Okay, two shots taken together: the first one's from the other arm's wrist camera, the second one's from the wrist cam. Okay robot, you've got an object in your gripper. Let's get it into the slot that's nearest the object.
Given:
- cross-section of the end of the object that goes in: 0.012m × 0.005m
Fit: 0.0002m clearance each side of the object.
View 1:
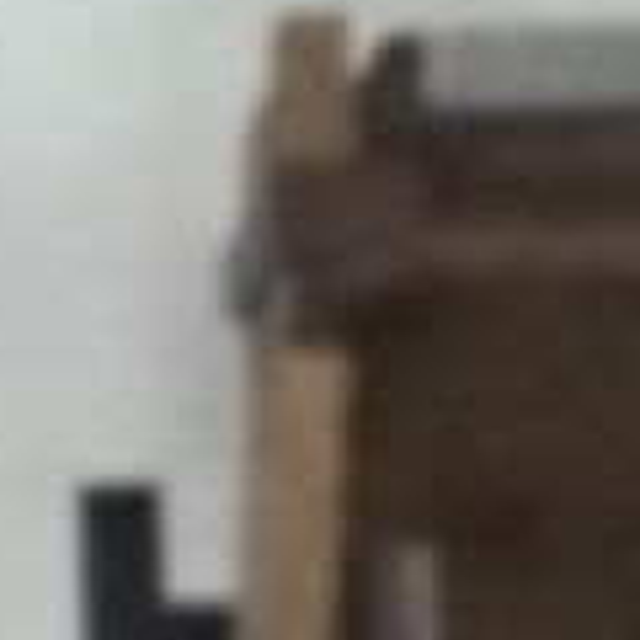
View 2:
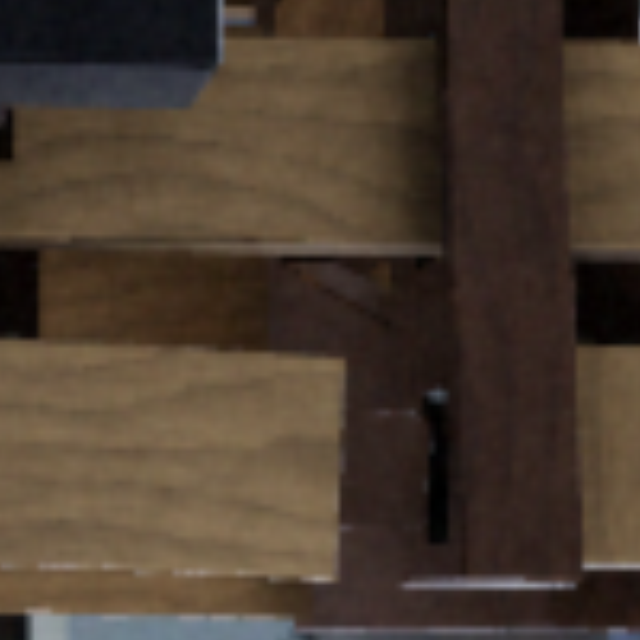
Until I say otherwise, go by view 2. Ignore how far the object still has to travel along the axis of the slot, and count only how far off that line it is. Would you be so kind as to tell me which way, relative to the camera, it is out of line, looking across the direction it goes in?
Toward the camera

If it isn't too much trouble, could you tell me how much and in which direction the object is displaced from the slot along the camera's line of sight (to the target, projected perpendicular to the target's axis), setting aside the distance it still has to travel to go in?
2.5 mm toward the camera

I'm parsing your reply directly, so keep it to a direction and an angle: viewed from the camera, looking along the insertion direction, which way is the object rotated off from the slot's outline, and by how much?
clockwise 6°

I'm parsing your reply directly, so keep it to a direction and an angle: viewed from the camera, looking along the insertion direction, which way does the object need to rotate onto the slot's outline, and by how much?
counterclockwise 6°

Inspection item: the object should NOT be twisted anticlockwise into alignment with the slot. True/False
False

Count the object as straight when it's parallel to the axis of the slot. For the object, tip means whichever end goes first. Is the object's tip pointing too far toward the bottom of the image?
Yes

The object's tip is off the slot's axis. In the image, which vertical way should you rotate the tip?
Up

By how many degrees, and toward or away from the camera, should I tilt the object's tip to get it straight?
6 degrees, toward the camera.

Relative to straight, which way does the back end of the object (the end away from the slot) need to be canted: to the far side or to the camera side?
Far side

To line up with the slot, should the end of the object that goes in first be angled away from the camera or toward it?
toward
